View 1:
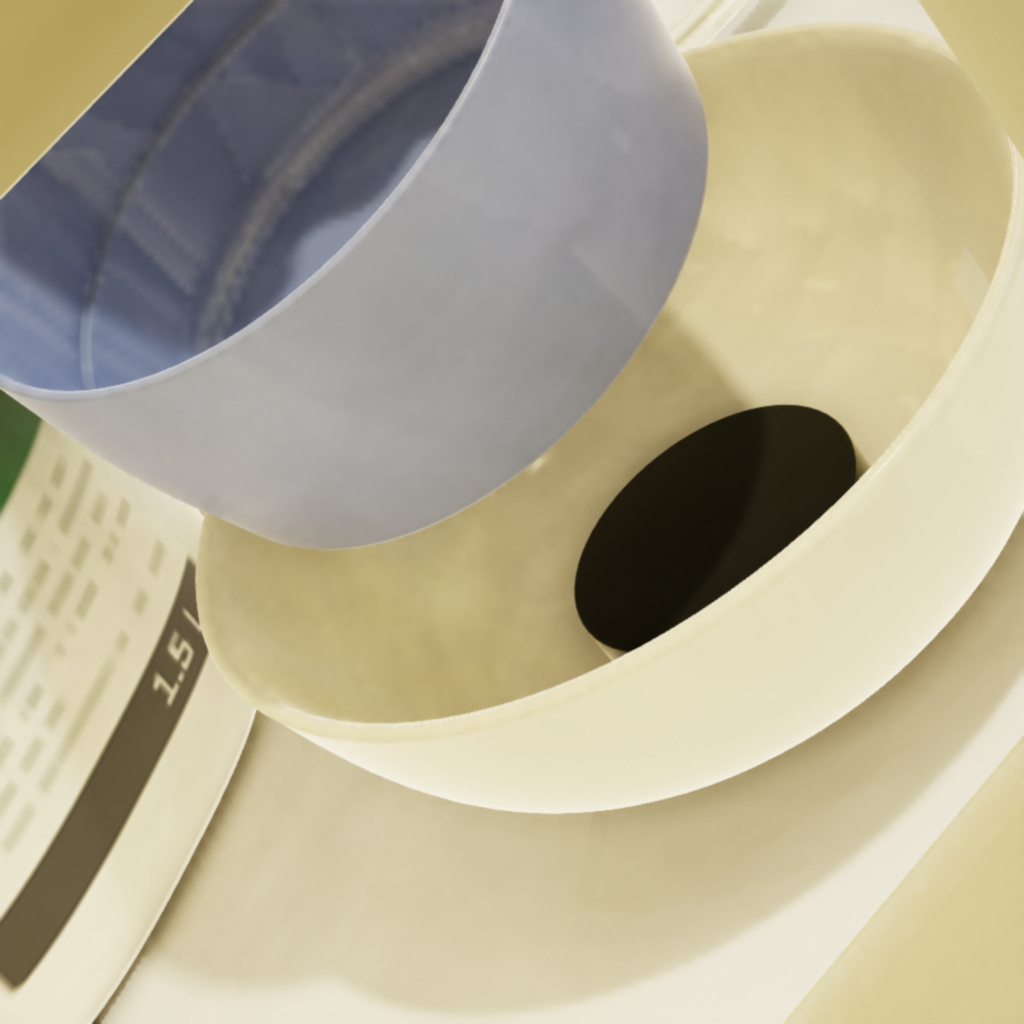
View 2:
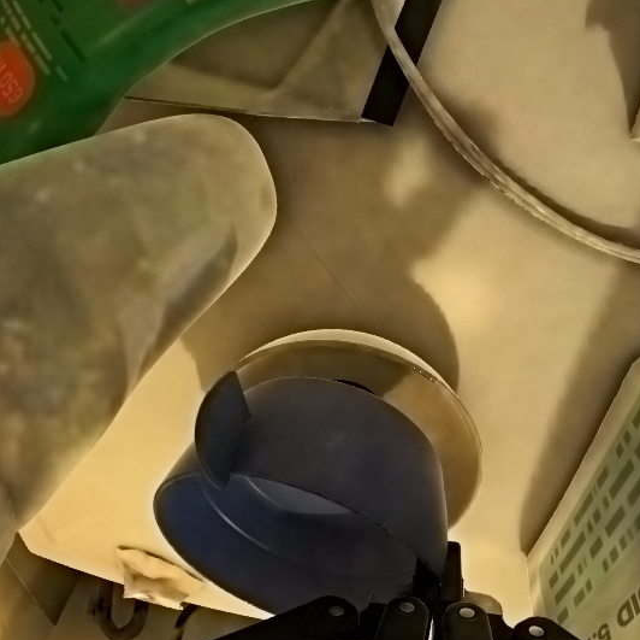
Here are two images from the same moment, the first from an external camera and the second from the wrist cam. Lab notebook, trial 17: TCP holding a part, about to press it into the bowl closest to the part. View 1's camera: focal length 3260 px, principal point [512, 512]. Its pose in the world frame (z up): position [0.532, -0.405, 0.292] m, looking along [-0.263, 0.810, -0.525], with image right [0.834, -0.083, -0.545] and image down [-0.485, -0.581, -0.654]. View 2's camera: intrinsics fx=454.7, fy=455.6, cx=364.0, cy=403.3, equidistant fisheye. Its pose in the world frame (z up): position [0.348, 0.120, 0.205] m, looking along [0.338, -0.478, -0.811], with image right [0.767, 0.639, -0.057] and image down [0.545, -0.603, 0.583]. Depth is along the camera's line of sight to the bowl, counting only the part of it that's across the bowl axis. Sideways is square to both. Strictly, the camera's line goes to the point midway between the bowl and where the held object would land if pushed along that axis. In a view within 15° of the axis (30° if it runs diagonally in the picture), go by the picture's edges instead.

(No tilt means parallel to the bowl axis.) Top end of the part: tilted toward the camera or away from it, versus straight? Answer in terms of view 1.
Toward

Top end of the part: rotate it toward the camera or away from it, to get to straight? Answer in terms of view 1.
Away

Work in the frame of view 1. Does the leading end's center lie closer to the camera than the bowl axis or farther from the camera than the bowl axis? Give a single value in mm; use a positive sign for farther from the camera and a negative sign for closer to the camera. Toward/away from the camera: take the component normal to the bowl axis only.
19.2

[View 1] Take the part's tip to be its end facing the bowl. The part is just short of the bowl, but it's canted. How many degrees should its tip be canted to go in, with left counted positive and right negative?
+7°

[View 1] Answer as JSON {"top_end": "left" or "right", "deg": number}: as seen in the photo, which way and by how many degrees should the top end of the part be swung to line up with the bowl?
{"top_end": "right", "deg": 7}

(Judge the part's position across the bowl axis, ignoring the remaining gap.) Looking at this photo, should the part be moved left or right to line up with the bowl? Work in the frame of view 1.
It should be moved right.

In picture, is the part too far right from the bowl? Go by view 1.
No
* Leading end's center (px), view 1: [446, 277]
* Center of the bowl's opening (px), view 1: [589, 360]
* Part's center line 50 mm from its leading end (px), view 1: [232, 78]
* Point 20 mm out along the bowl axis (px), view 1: [513, 265]
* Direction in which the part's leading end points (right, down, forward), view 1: [0.58, 0.50, 0.64]
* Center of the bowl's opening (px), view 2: [335, 474]
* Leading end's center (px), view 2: [329, 464]
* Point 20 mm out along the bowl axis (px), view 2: [330, 506]
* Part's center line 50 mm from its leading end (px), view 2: [290, 567]
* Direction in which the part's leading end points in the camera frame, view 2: [0.23, -0.64, 0.73]
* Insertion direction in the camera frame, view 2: [0.06, -0.58, 0.81]
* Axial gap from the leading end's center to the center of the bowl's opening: 15.0 mm
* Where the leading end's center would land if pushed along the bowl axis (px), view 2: [333, 440]
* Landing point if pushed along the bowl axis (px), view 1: [502, 346]

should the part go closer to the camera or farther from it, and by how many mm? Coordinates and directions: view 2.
farther from the camera, 20.8 mm

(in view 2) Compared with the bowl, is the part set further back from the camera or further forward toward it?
Further forward
